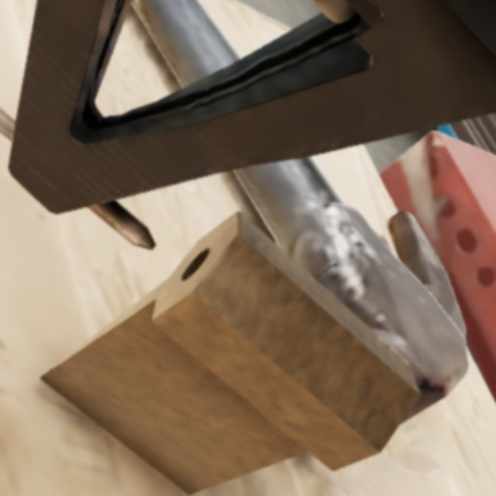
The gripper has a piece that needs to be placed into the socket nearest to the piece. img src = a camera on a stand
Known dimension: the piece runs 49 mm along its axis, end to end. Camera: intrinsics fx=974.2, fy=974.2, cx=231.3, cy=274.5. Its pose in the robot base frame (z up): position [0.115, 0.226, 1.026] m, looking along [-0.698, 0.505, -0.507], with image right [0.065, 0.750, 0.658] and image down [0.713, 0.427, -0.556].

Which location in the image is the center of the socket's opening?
(195, 264)
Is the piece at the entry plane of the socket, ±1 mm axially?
no
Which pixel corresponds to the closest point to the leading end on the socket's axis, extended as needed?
(164, 238)
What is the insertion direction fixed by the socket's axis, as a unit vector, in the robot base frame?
[0.32, 0.95, 0.00]
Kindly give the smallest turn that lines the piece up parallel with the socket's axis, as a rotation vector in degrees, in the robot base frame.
[-2, 1, 1]
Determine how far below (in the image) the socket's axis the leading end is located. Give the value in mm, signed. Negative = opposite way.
2.4
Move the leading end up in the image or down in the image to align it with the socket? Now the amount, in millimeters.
2.4 mm up
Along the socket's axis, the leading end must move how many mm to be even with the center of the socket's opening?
7.0 mm
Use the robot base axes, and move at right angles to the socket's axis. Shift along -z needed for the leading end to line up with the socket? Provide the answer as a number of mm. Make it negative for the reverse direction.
-3.1
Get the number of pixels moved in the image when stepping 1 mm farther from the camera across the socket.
1.3
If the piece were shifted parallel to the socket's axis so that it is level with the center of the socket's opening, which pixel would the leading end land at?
(184, 273)
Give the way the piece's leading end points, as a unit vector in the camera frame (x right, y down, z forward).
[0.75, 0.63, 0.22]
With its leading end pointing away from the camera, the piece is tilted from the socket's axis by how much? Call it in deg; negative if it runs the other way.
-2
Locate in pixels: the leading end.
(154, 247)
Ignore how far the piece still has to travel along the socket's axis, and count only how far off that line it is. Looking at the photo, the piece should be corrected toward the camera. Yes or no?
Yes
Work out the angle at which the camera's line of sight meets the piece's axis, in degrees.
82
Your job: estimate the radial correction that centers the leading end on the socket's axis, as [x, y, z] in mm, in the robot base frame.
[0.3, -0.1, 3.1]
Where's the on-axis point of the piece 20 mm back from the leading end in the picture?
(62, 172)
